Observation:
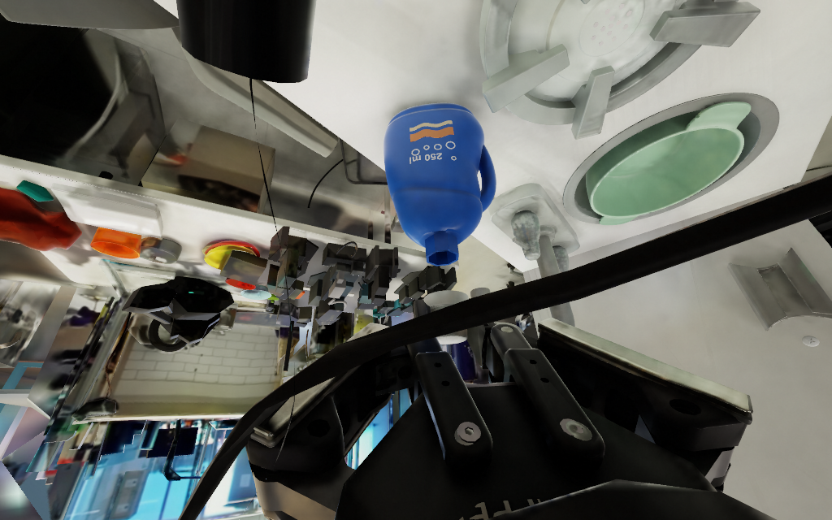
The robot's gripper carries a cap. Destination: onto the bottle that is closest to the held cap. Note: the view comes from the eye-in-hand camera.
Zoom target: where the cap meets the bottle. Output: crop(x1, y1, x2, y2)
crop(360, 230, 500, 370)
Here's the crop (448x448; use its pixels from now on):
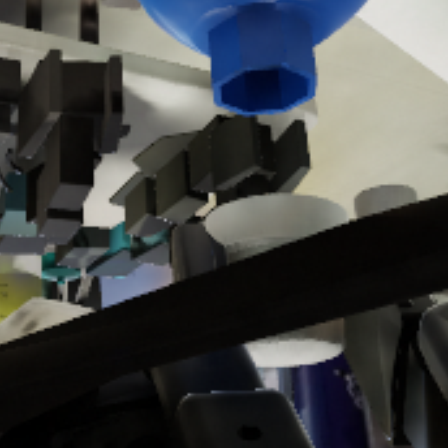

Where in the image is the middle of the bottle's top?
(264, 91)

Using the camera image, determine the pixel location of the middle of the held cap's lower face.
(275, 218)

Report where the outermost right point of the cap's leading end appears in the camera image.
(349, 212)

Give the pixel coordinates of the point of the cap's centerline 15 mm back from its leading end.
(283, 303)

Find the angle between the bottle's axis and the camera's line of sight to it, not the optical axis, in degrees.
62

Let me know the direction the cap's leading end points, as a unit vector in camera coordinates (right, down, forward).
[-0.04, -0.88, 0.47]

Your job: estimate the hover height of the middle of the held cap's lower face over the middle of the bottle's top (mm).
22.3

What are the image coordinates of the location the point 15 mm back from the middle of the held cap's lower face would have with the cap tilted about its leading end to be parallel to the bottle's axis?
(284, 303)

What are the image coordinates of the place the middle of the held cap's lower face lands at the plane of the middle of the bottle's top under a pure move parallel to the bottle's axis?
(264, 105)

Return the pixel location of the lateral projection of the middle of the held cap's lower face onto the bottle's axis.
(277, 206)

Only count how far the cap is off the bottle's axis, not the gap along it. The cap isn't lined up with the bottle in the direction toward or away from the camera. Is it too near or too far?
Too far

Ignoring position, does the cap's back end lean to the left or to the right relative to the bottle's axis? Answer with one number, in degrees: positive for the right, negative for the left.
-1
